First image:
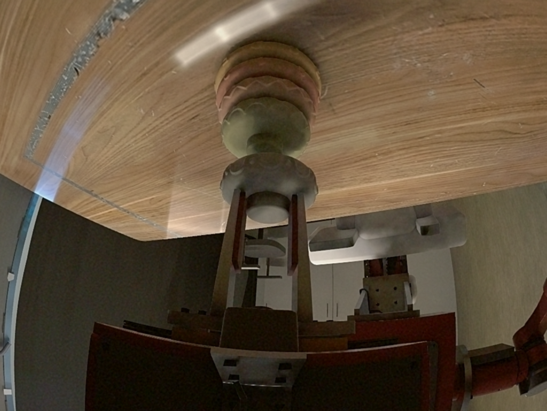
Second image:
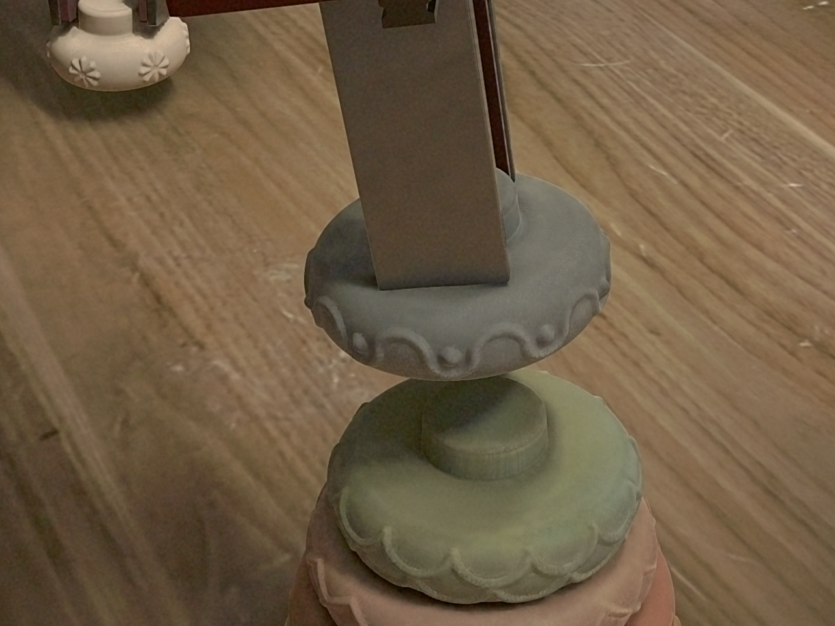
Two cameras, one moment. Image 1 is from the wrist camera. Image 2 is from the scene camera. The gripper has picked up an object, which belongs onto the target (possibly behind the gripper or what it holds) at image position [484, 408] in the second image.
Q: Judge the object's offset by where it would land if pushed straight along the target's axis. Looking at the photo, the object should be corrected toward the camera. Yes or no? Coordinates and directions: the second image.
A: Yes

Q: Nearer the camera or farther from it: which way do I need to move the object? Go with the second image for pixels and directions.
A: Nearer the camera.

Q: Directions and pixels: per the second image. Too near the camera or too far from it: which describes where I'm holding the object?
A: Too far from it.

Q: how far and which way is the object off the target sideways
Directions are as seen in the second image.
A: 4 mm left

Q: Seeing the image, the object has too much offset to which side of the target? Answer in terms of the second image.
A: The left

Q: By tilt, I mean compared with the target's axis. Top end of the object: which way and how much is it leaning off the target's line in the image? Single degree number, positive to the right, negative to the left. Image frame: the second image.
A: -4°
